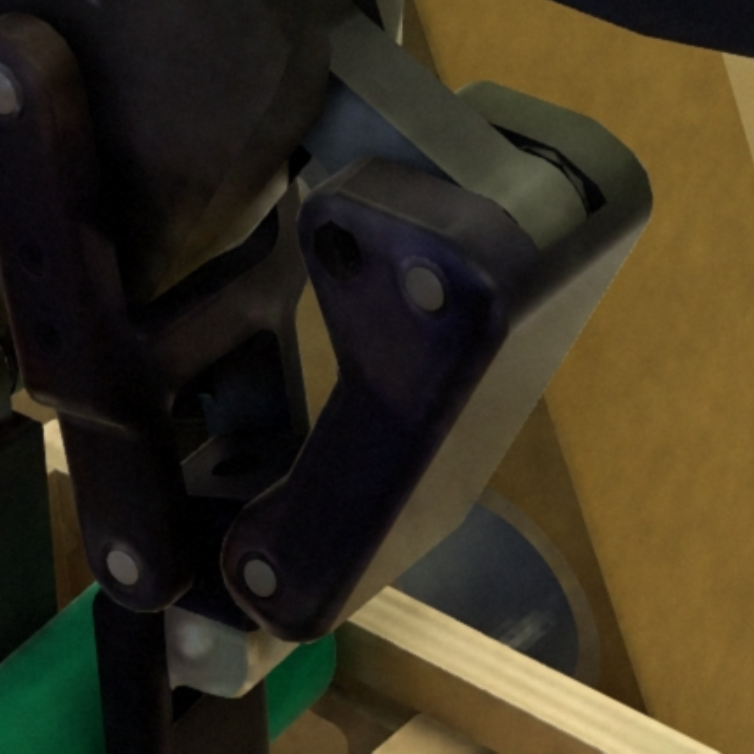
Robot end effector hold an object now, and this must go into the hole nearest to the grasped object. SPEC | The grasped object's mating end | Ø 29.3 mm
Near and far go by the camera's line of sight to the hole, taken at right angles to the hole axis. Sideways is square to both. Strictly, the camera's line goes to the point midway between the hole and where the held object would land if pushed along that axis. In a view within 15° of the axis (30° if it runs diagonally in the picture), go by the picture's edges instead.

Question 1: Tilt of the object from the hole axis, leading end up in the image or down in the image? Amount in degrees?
Up, 4°

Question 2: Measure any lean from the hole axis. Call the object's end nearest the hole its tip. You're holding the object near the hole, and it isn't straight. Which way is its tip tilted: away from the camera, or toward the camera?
away

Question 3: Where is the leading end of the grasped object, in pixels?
[246, 605]

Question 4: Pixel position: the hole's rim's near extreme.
[542, 555]

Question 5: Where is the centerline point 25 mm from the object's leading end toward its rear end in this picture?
[118, 723]

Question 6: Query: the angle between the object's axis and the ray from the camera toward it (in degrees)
55°

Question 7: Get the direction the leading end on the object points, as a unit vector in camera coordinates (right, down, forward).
[0.55, -0.48, 0.68]

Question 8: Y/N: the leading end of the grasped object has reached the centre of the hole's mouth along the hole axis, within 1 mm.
No

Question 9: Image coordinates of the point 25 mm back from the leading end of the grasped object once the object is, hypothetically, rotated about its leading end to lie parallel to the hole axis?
[105, 716]

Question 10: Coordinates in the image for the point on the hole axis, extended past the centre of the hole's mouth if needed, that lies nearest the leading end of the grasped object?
[319, 737]

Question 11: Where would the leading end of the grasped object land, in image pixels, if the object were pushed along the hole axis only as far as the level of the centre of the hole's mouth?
[416, 472]

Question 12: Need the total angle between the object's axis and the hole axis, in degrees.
5°
